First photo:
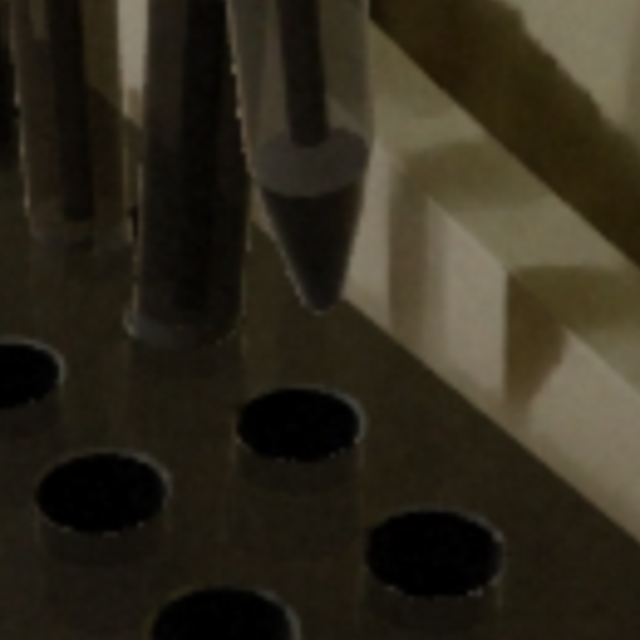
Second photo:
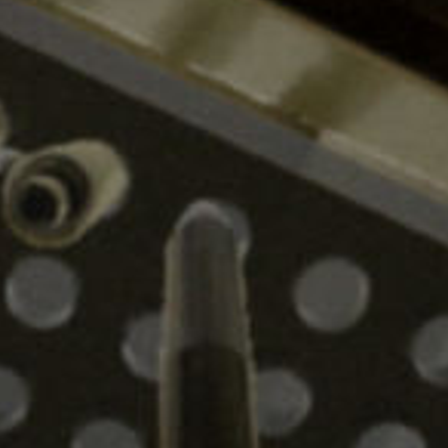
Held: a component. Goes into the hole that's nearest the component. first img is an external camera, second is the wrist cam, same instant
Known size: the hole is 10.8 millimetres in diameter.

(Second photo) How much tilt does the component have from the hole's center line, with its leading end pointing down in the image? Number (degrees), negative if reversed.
-11
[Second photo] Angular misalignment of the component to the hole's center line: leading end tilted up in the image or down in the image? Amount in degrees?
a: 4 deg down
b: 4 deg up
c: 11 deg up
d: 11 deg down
c
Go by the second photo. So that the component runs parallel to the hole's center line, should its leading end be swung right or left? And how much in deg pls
0 deg
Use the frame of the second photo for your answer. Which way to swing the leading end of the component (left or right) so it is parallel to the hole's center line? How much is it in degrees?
0 deg
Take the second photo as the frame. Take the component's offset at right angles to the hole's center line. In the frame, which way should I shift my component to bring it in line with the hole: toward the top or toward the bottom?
bottom
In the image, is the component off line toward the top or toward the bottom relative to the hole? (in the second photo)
Toward the top
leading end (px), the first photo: [322, 304]
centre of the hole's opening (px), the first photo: [297, 422]
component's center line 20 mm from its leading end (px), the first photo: [305, 105]
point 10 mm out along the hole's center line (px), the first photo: [301, 323]
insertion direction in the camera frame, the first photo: [0.03, 0.75, 0.66]
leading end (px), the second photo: [202, 210]
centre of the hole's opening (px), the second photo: [212, 239]
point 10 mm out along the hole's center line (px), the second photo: [213, 253]
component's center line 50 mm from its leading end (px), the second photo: [206, 364]
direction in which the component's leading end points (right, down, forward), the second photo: [0.07, -0.49, 0.87]
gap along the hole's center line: 8.3 mm
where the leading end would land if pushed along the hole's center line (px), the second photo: [201, 200]
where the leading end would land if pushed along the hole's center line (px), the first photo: [318, 384]
